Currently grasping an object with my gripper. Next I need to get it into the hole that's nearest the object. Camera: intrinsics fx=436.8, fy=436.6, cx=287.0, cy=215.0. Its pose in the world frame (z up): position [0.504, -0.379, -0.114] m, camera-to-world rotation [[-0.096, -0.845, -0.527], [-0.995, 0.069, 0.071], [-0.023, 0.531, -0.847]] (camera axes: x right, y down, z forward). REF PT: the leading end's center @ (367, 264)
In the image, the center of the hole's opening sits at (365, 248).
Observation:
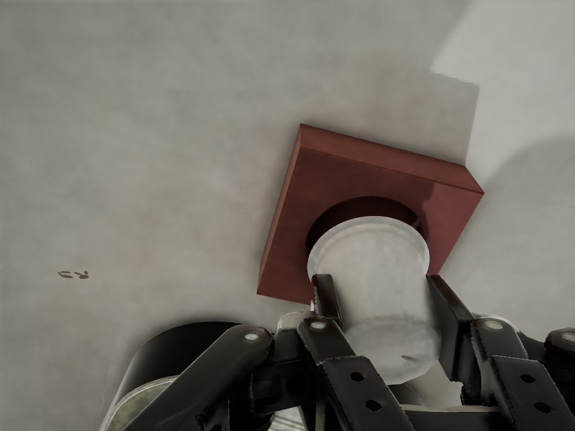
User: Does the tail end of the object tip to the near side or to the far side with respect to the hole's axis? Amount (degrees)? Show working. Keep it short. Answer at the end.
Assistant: If it were straight, the object would be seen about 39° from end-on
It's seen about 41° from end-on
Its tail end leans 41 - 39 = 2° to the far side, so its leading end points to the near side
Final answer: far side, 2°

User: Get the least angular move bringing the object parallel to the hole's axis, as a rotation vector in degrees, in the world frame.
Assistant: [-1, 2, 0]

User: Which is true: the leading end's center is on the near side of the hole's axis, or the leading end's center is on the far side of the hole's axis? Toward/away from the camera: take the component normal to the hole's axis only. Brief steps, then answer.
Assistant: Leading end at (367, 264), hole at (365, 248)
Gap along the axis ≈ 5.6 mm
Pushed straight in, it lands at (365, 256)
Its miss has a component of 7.6 px to the far side
Scale that way ≈ 1.85 px/mm
Offset = 7.6 / 1.85 = 4.1 mm
Final answer: far side

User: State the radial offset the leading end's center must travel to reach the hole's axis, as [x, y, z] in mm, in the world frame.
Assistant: [4.1, 0.3, 0.0]

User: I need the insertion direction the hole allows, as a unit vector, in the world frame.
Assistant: [0.00, 0.00, -1.00]

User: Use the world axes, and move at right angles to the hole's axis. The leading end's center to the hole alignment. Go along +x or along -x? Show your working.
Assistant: Move right ≈ 0.4 mm, along [0.16, -0.99, 0.00]
Move to the far side ≈ -4.1 mm, along [-0.99, -0.16, 0.00]
x: 0.4 × 0.16 + -4.1 × -0.99 = 4.1 mm
Final answer: +x

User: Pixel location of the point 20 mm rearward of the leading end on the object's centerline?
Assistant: (374, 297)

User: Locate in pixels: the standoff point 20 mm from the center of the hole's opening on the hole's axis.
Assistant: (371, 279)

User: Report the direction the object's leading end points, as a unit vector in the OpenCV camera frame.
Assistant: [0.01, -0.56, 0.83]

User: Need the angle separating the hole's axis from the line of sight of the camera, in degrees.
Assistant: 37°

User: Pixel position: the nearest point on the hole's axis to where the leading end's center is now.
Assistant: (366, 256)

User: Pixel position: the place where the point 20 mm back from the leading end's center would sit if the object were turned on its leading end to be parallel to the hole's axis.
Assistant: (374, 296)
